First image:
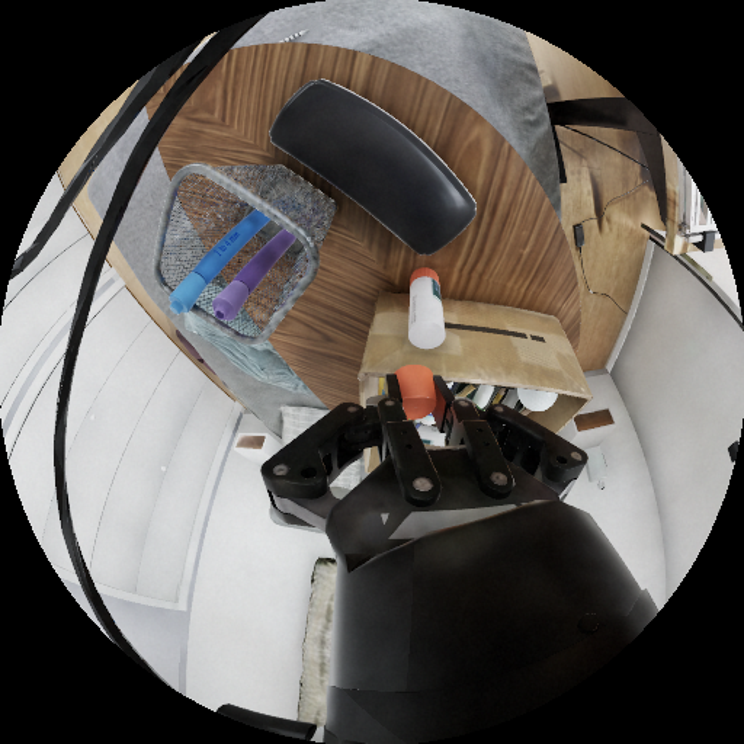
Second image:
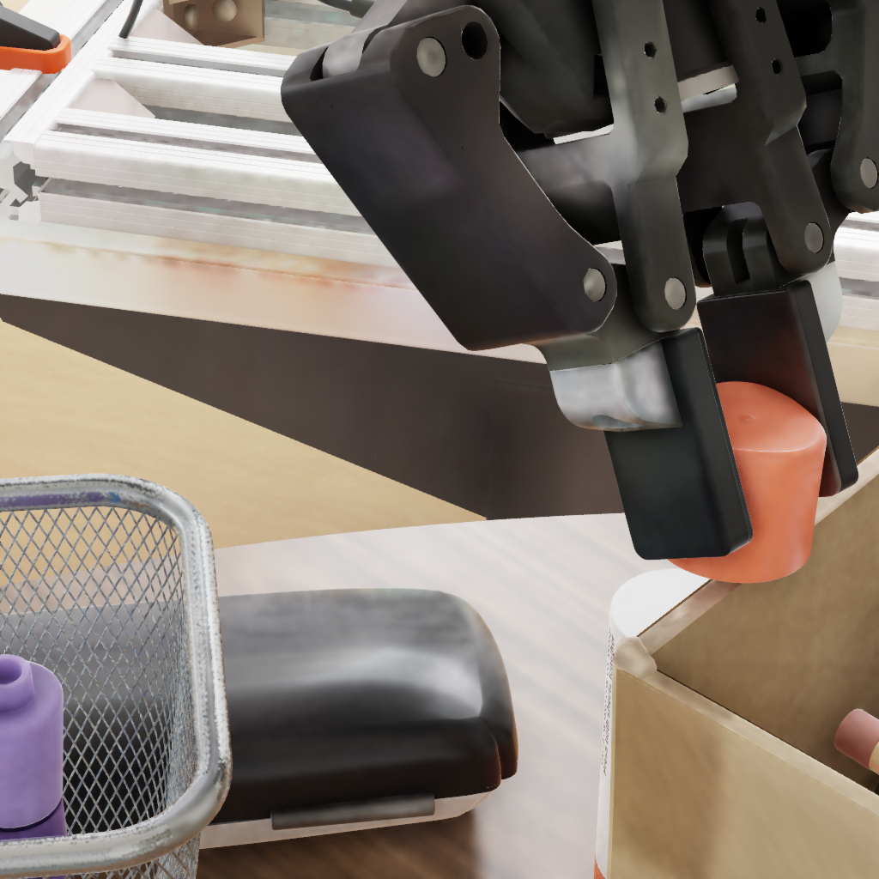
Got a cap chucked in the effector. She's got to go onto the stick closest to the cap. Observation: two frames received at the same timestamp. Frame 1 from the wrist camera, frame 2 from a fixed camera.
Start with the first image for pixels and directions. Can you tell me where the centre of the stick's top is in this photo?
(426, 336)
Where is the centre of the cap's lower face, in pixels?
(412, 378)
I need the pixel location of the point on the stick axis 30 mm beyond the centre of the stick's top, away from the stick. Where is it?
(427, 368)
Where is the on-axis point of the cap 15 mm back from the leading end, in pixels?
(414, 396)
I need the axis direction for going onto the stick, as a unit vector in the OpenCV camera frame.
[0.13, -0.77, 0.63]
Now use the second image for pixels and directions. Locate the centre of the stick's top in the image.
(681, 611)
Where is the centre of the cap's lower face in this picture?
(730, 540)
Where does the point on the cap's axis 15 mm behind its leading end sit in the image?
(740, 466)
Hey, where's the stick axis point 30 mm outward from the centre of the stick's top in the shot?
(691, 478)
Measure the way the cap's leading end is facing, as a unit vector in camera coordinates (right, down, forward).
[-0.06, 0.87, 0.49]
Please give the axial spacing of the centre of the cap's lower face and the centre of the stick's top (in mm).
27.6
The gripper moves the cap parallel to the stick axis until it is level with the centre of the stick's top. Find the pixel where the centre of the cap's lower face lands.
(719, 663)
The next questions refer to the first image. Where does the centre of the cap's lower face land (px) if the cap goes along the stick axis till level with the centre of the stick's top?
(413, 349)
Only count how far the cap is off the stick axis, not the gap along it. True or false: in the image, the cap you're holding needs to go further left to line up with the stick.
False
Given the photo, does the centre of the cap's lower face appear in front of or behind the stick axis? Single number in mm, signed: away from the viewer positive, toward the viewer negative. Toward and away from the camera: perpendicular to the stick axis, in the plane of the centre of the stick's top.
13.3
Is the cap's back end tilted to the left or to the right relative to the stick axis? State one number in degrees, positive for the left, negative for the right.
-6
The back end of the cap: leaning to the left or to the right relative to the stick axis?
right
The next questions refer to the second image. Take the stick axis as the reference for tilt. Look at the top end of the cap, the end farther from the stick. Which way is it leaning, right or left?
Right
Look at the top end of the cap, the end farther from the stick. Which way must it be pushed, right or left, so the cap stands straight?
Left
